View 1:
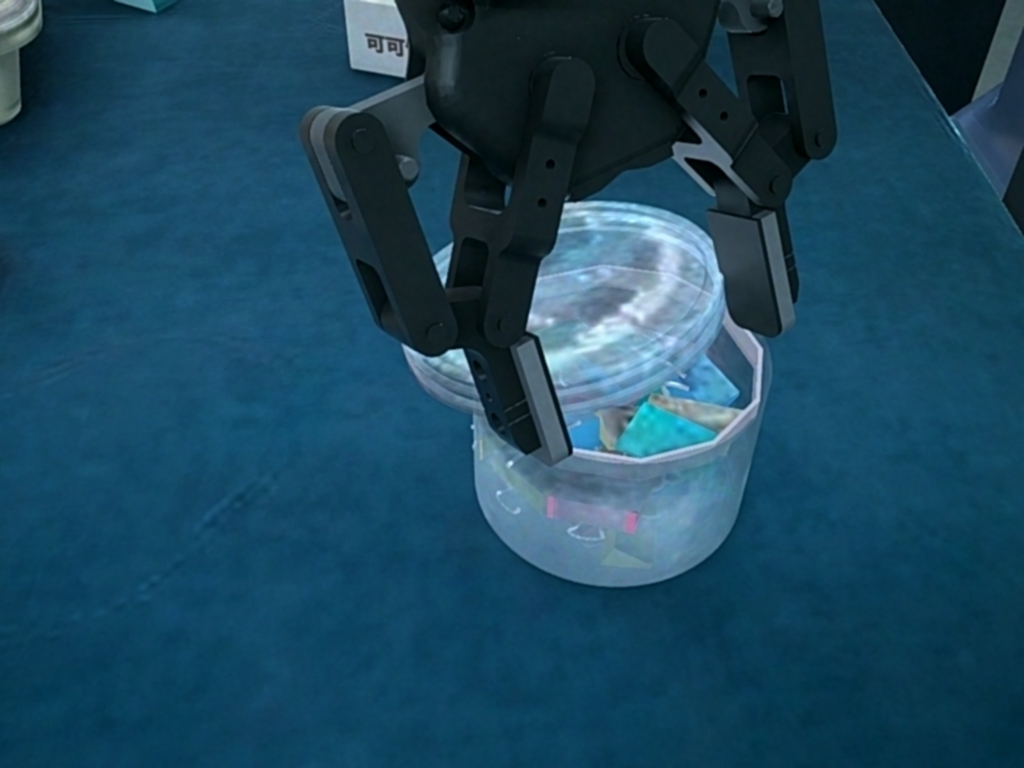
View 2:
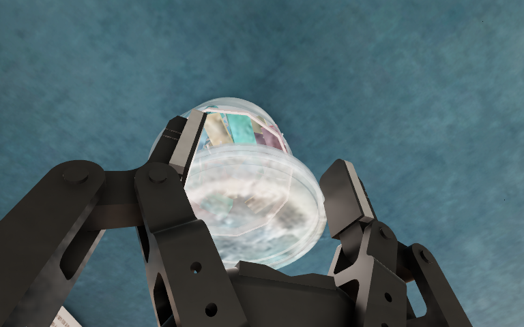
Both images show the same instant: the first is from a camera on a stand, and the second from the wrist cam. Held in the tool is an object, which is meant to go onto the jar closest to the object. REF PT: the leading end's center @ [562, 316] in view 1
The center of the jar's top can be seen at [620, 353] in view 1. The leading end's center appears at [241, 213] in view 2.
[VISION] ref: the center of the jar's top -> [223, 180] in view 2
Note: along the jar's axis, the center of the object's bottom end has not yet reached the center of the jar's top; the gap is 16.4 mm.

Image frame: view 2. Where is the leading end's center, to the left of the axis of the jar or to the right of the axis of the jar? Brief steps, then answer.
Leading end at [241, 213], jar at [223, 180]
Gap along the axis ≈ 16.4 mm
Pushed straight on, it lands at [241, 200]
Its miss has a component of 20.7 px to the right
Scale that way ≈ 1.48 px/mm
Offset = 20.7 / 1.48 = 14.0 mm
Answer: right

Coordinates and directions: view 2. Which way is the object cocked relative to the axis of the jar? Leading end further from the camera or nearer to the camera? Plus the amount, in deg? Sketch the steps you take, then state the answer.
Leading end at [241, 213]
10 mm back along its center line: [241, 226]
If it were straight, that would be at [240, 223]
The difference has a component of 3.3 px further from the camera
At about 1.43 px/mm, that's 3.3 / 1.43 = 2.3 mm
Its back end leans asin(2.3 / 10) = 13° that way, so its leading end points nearer to the camera
Answer: 13 degrees nearer

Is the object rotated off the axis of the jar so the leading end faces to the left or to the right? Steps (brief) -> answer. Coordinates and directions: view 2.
Leading end at [241, 213]
10 mm back along its center line: [241, 226]
If it were straight, that would be at [240, 223]
The difference has a component of 1.0 px to the right
At about 1.7 px/mm, that's 1.0 / 1.7 = 0.6 mm
Its back end leans asin(0.6 / 10) = 3° that way, so its leading end points to the left
Answer: left

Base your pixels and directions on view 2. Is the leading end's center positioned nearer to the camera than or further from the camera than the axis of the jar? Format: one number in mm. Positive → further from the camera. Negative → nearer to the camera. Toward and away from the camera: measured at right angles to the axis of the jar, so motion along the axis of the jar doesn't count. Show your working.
View 2: leading end at [241, 213], jar at [223, 180]
View 1: leading end at [562, 316], jar at [620, 353]
Let g be the gap along the axis, d the offset away from view 2's camera, and s the offset to the right in view 2
s ≈ 14.0 mm
In view 2 it looks 18.0 mm out along the axis: 0.43 g + 0.9 d - 0.1 s = 18.0
In view 1 it looks 9.9 mm out along the axis: 0.74 g + 0.4 d - 0.55 s = 9.9
Solving: g = 16.4 mm, d = 13.7 mm
Answer: 13.7
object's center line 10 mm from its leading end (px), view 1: [557, 289]
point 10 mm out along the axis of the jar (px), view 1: [623, 330]
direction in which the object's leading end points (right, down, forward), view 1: [0.20, 0.78, 0.60]
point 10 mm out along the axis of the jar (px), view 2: [222, 186]
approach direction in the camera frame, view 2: [-0.06, -0.35, 0.93]
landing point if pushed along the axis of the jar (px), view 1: [560, 354]

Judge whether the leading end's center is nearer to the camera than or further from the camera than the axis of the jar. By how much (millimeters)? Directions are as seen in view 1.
2.4 mm nearer
